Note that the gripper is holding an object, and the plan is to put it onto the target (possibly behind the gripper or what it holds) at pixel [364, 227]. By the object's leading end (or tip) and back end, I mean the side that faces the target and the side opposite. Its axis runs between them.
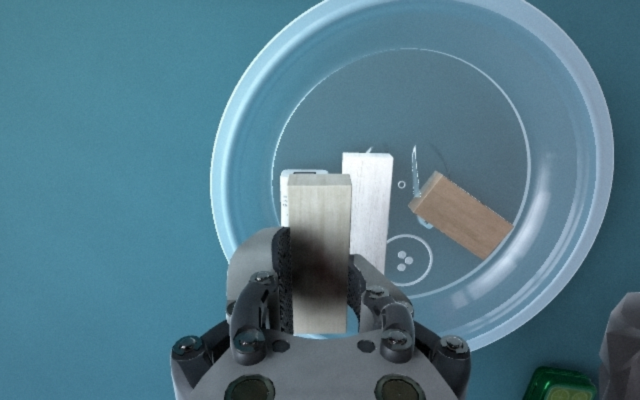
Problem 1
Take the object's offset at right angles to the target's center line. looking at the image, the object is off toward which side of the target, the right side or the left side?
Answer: the left side
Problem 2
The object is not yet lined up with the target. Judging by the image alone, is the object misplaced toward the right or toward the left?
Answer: Toward the left
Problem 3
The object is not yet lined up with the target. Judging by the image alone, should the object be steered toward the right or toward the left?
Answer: Toward the right
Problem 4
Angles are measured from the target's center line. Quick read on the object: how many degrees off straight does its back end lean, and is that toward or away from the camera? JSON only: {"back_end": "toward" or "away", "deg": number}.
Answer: {"back_end": "away", "deg": 8.9}
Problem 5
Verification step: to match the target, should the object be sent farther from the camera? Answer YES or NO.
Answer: YES
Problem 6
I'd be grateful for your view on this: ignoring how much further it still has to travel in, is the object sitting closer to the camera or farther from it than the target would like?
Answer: closer
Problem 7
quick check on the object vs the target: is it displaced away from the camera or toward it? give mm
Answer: toward the camera, 6 mm
